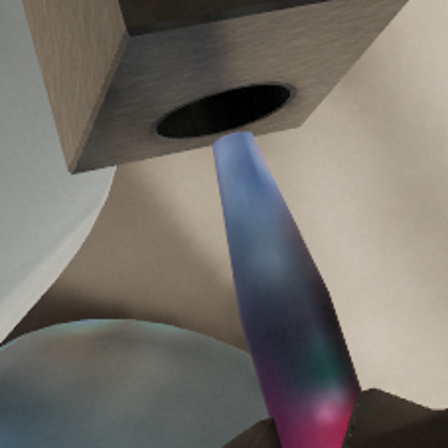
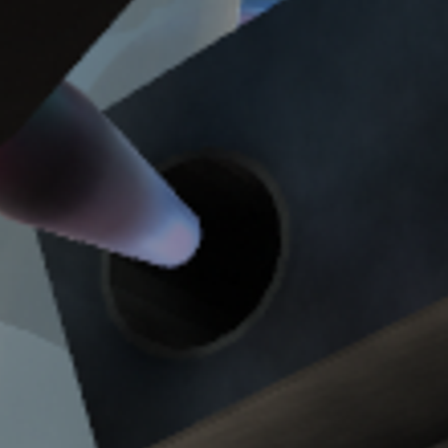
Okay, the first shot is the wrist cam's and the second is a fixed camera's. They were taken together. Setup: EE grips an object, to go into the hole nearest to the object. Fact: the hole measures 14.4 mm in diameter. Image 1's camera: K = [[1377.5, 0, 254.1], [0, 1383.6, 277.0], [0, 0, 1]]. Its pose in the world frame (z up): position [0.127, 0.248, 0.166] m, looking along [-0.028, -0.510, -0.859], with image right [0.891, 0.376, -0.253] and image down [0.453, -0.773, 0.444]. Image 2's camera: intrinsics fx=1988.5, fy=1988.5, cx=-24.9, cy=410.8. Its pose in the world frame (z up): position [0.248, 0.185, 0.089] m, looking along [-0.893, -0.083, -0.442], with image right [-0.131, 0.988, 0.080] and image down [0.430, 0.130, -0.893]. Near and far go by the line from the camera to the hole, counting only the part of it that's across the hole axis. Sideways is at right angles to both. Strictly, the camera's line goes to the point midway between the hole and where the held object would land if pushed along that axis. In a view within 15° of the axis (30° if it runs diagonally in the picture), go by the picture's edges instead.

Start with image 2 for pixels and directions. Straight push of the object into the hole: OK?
Not yet. Tilt the object's back end 2° toward the bottom of the picture and 2° away from the viewer, pivoting on its leading end. Then push it straight in.
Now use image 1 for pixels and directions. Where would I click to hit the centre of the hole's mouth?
[223, 112]
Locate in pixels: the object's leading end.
[232, 139]
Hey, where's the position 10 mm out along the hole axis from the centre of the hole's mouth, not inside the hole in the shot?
[250, 203]
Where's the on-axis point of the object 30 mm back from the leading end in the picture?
[319, 419]
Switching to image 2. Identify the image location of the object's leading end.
[173, 237]
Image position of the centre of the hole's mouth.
[192, 252]
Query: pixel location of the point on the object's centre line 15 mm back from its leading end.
[65, 168]
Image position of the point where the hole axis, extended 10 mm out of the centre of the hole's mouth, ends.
[117, 213]
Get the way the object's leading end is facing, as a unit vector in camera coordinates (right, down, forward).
[0.55, 0.23, 0.80]
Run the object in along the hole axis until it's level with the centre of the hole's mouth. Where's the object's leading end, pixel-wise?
[196, 249]
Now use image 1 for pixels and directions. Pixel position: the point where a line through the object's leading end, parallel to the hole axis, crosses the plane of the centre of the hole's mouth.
[223, 111]
